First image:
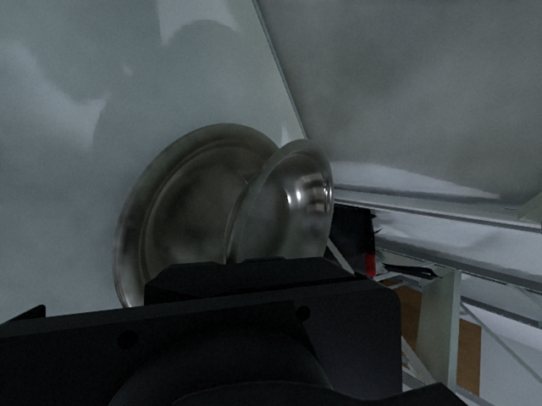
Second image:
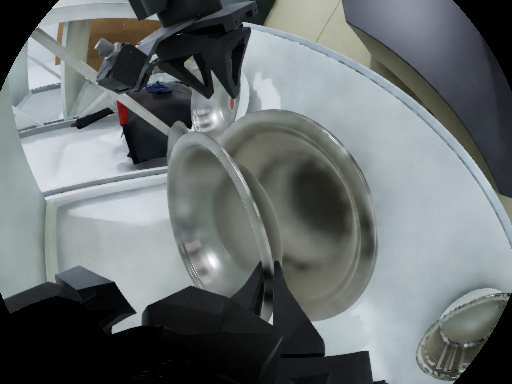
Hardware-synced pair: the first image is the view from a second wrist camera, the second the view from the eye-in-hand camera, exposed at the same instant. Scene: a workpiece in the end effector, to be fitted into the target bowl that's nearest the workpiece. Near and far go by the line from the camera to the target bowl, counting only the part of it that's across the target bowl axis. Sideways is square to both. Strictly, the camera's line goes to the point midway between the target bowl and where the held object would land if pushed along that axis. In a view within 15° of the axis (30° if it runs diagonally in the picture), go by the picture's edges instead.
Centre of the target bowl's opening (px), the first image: (246, 231)
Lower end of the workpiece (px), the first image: (264, 225)
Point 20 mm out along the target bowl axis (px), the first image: (257, 236)
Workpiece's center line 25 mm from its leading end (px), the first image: (279, 230)
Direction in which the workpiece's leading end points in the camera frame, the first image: [-0.79, -0.17, 0.59]
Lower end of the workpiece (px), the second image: (240, 225)
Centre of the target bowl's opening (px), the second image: (260, 229)
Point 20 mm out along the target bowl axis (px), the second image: (246, 234)
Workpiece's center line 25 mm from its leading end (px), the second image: (223, 231)
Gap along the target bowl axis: 6.4 mm
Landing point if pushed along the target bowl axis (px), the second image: (245, 224)
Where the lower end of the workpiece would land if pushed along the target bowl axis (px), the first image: (260, 224)

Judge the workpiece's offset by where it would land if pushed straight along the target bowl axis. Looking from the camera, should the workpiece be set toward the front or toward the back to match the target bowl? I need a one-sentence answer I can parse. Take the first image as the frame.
It should be set toward the front.

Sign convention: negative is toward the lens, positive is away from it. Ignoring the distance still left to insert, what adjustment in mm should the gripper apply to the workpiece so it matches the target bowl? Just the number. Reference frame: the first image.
-24.1

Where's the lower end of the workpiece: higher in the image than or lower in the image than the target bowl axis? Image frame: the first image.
Higher

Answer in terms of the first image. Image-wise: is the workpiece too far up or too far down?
Too far up

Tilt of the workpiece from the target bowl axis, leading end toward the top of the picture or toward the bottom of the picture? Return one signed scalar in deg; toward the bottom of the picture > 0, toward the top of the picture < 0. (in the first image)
-0.7
